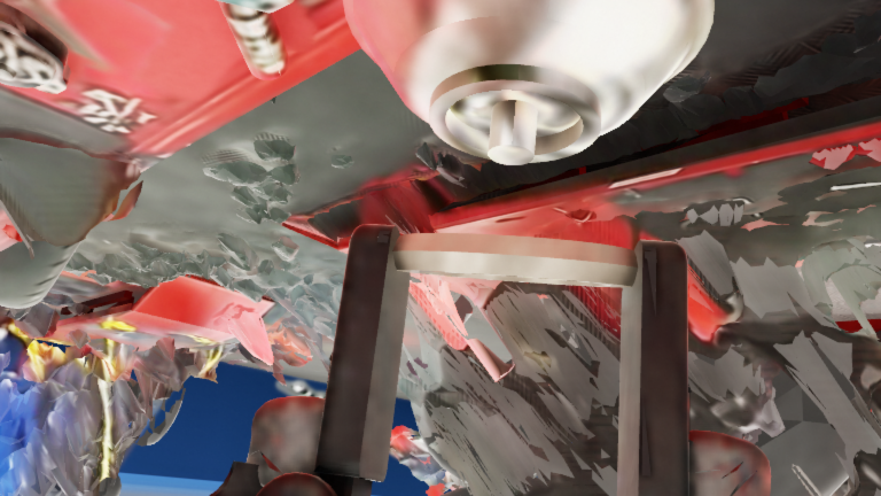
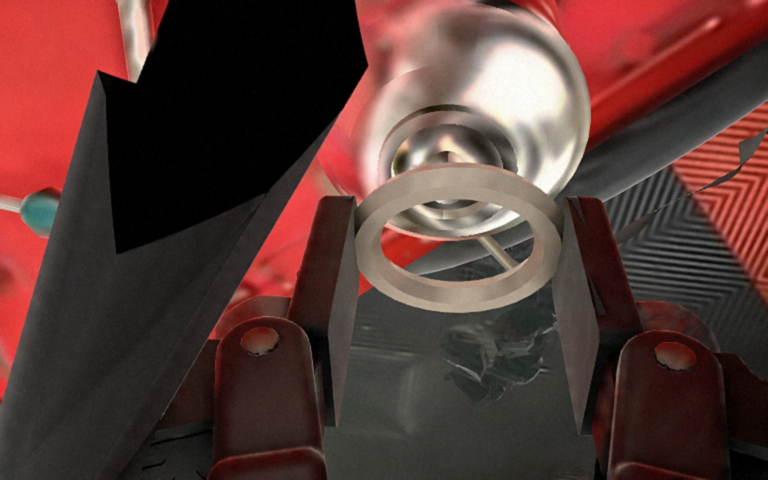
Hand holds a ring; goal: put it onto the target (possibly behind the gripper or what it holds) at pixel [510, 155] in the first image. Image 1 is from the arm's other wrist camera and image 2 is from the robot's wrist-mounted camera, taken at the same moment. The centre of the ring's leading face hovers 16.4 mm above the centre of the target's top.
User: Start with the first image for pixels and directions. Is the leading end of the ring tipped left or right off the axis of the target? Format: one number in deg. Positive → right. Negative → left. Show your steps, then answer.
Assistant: Leading end at (515, 245)
10 mm back along its center line: (511, 306)
If it were straight, that would be at (510, 304)
The difference has a component of 1.1 px right
At about 6.2 px/mm, that's 1.1 / 6.2 = 0.2 mm
Its rear end leans asin(0.2 / 10) = 1° that way, so its leading end points left
Answer: -1
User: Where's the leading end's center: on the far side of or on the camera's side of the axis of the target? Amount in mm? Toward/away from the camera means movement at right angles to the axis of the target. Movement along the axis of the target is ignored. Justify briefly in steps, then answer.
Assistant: The first image: leading end at (515, 245), target at (510, 155)
The second image: leading end at (456, 233), target at (446, 188)
Let g be the gap along the axis, d the offset away from the first image's camera, and s the offset to the right in the first image
s ≈ 2.0 mm
In the first image it looks 14.6 mm out along the axis: 0.9 g + 0.43 d = 14.6
In the second image it looks 8.5 mm out along the axis: 0.54 g + 0.84 d + 0.04 s = 8.5
Solving: g = 16.5 mm, d = -0.6 mm
Answer: camera's side, 0.6 mm
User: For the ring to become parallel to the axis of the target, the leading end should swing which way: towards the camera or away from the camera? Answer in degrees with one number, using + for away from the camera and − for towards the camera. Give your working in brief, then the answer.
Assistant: If it were straight, the ring would be seen about 72° from end-on
It's seen about 86° from end-on
Its rear end leans 86 - 72 = 14° away from the camera, so its leading end points towards the camera
Answer: 14
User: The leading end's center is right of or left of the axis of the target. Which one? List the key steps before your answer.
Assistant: Leading end at (515, 245), target at (510, 155)
Gap along the axis ≈ 16.4 mm
Pushed straight on, it lands at (522, 155)
Its miss has a component of 11.7 px right
Scale that way ≈ 5.84 px/mm
Offset = 11.7 / 5.84 = 2.0 mm
Answer: right
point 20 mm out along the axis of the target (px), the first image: (501, 266)
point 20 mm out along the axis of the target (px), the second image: (445, 246)
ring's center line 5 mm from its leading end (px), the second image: (456, 254)
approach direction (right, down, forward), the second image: [0.08, -0.60, 0.80]
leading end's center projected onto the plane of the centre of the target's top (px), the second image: (456, 186)
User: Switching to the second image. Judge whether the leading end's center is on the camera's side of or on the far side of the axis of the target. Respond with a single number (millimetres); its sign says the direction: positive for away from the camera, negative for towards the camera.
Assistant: -0.4
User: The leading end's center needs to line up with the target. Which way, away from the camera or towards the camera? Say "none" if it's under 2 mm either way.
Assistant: none
